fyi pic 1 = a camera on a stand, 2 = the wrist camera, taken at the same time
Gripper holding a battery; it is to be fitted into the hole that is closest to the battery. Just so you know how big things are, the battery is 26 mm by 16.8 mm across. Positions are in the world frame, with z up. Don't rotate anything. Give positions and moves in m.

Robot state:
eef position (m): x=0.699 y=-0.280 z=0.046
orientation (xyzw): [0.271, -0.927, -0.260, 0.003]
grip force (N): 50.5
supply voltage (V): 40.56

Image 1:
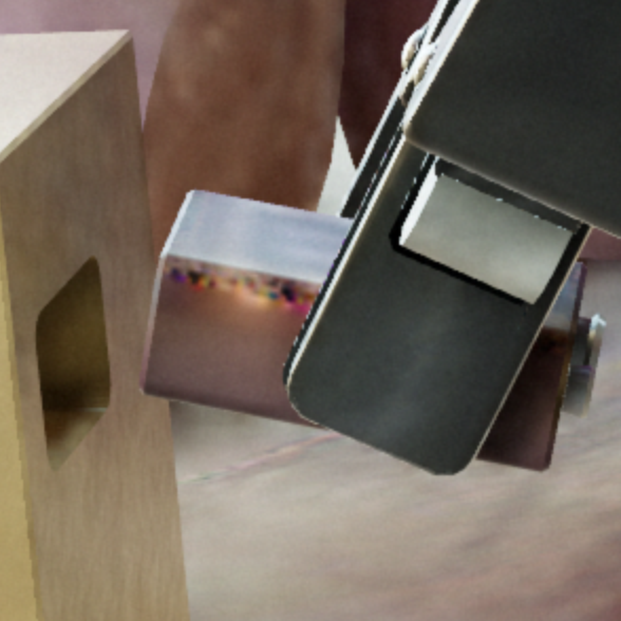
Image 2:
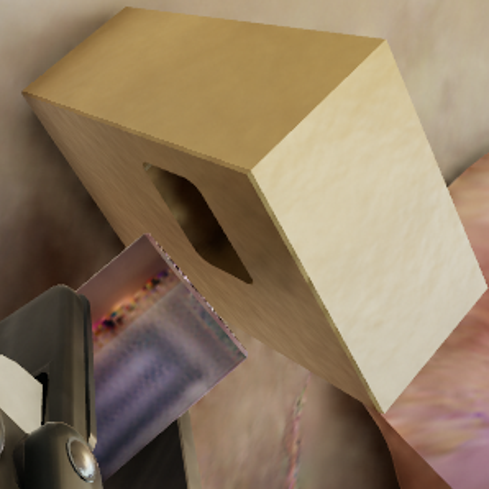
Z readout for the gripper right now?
0.046 m
